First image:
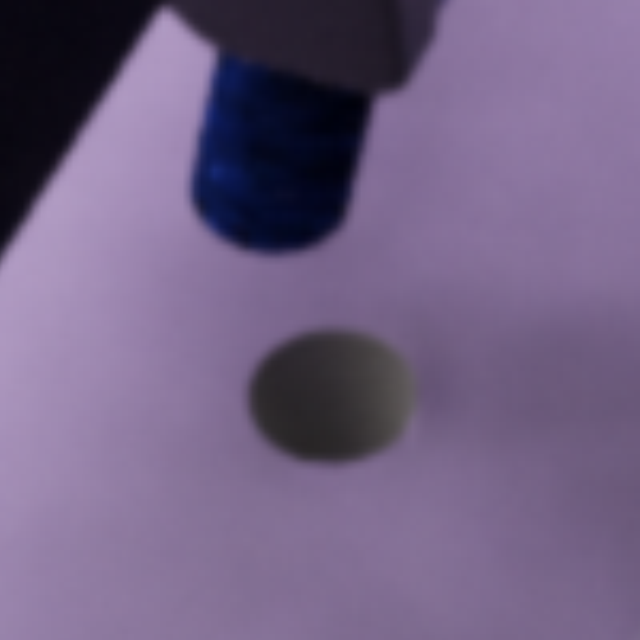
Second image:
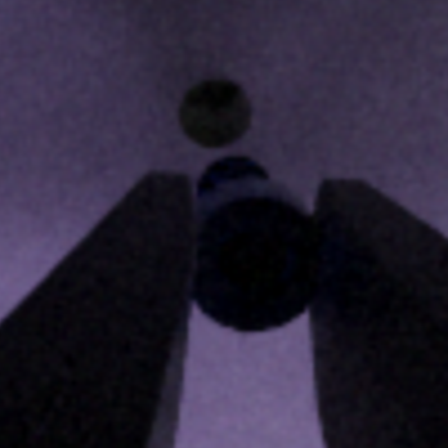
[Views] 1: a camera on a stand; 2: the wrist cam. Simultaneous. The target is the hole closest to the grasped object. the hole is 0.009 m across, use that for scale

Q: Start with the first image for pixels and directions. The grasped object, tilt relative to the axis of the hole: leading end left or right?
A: Left
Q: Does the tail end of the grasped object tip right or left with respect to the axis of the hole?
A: Right
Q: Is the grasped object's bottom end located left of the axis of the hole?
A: Yes
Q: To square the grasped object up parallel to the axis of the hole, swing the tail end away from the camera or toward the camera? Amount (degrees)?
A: Away, 3°
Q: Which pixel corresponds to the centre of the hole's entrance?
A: (332, 395)
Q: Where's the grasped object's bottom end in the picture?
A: (269, 195)
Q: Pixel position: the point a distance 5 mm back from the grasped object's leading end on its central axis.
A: (282, 137)
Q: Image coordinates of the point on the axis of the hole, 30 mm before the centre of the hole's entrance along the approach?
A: (315, 37)
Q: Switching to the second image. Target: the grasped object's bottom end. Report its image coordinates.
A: (233, 190)
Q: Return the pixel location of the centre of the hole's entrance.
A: (215, 114)
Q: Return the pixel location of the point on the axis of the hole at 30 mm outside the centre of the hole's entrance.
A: (234, 217)
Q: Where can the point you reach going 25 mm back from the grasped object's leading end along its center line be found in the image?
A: (248, 256)
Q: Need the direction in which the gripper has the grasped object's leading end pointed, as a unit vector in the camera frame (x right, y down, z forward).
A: [0.08, -0.06, 1.00]
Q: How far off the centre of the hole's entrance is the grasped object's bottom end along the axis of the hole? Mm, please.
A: 17 mm
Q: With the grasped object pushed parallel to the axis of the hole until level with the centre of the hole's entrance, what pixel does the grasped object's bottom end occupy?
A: (223, 133)
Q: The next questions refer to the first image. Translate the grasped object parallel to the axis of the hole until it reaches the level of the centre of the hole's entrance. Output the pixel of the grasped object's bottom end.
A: (281, 395)
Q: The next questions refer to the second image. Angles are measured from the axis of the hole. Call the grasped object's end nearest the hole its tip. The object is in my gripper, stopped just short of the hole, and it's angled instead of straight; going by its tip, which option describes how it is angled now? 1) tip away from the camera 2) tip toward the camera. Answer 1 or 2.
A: 1
